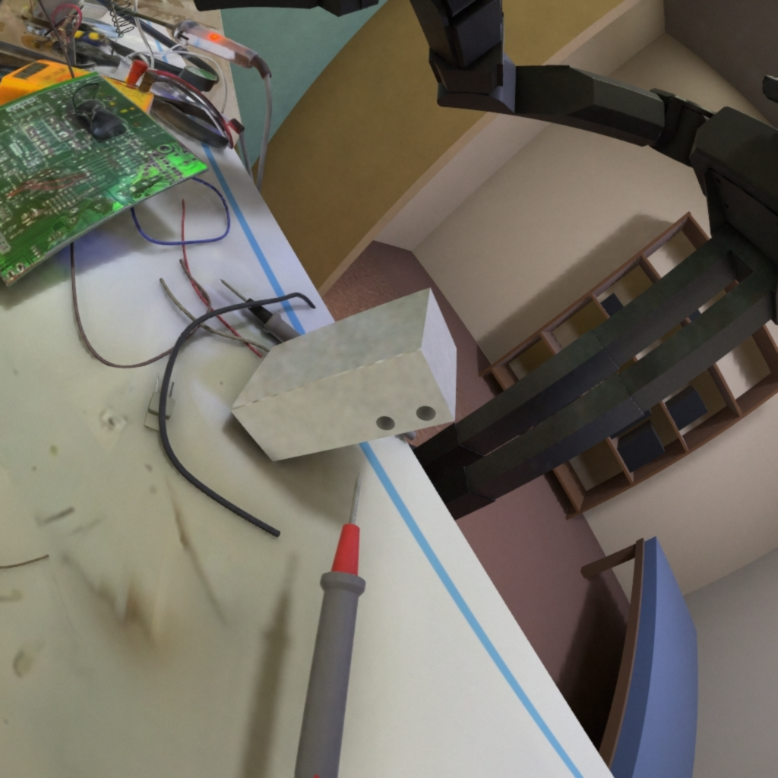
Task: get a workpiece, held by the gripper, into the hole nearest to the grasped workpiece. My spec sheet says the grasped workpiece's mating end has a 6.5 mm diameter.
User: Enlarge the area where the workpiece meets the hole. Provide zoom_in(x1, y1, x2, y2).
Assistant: zoom_in(290, 400, 460, 570)
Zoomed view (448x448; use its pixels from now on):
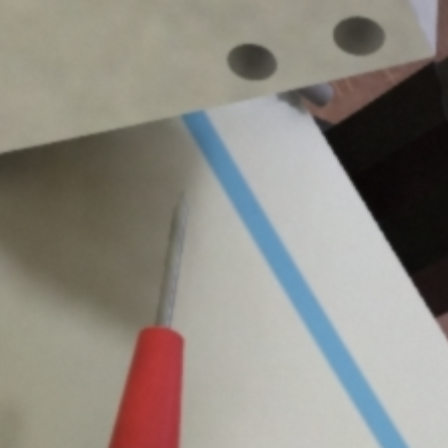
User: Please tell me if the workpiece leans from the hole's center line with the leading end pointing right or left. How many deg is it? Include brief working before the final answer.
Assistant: Leading end at (184, 189)
30 mm back along its center line: (151, 394)
If it were straight, that would be at (133, 382)
The difference has a component of 20.8 px right
At about 8.62 px/mm, that's 20.8 / 8.62 = 2.4 mm
Its tail end leans asin(2.4 / 30) = 5° that way, so its leading end points left
Answer: Left, 5°
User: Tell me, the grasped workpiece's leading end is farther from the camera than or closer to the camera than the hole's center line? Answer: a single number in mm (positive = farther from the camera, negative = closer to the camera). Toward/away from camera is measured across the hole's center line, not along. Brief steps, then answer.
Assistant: Leading end at (184, 189), hole at (252, 62)
Gap along the axis ≈ 24.6 mm
Pushed straight in, it lands at (217, 64)
Its miss has a component of 10.4 px farther from the camera
Scale that way ≈ 4.77 px/mm
Offset = 10.4 / 4.77 = 2.2 mm
Answer: 2.2
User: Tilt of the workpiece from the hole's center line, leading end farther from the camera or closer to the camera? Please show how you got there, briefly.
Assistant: If it were straight, the workpiece would be seen about 52° from end-on
It's seen about 56° from end-on
Its tail end leans 56 - 52 = 4° farther from the camera, so its leading end points closer to the camera
Answer: Closer
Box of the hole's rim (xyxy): [227, 43, 277, 80]
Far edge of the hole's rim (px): (247, 79)
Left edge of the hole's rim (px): (227, 56)
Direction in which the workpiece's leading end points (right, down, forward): [0.09, -0.69, 0.72]
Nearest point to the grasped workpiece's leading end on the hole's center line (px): (222, 188)
